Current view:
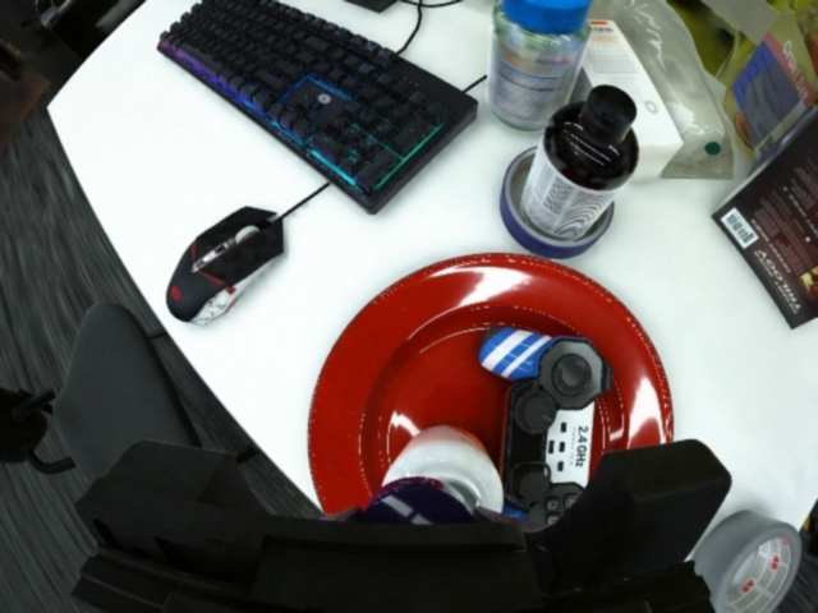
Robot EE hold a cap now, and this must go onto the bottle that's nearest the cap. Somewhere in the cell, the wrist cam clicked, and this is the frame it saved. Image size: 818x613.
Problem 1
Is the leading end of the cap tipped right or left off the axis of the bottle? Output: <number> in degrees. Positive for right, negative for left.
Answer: -5
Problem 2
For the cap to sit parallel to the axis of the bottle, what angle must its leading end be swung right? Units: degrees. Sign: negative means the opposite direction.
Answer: 5
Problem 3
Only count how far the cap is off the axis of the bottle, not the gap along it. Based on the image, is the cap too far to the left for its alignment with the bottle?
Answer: Yes
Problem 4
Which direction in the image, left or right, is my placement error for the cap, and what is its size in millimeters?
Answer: Left, 9.0 mm
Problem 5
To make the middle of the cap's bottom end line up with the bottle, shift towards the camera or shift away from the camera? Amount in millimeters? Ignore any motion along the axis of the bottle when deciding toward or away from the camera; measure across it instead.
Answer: towards, 2.1 mm
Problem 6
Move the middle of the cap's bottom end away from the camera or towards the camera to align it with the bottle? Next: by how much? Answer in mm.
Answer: towards, 2.1 mm
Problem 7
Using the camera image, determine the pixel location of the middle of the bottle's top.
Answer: (440,518)
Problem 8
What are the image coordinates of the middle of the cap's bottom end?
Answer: (416,528)
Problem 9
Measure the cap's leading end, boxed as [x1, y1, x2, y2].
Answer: [360, 476, 473, 576]
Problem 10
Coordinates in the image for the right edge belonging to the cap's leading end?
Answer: (472,535)
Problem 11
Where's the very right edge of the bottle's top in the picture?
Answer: (484,523)
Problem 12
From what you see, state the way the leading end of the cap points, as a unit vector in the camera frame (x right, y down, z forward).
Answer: [0.02, 0.18, 0.98]
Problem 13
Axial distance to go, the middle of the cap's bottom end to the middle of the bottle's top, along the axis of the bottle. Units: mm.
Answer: 12.6 mm
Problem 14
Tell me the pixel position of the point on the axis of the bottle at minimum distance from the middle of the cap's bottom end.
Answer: (439,527)
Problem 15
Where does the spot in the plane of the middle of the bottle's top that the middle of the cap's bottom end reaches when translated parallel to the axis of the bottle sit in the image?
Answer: (419,519)
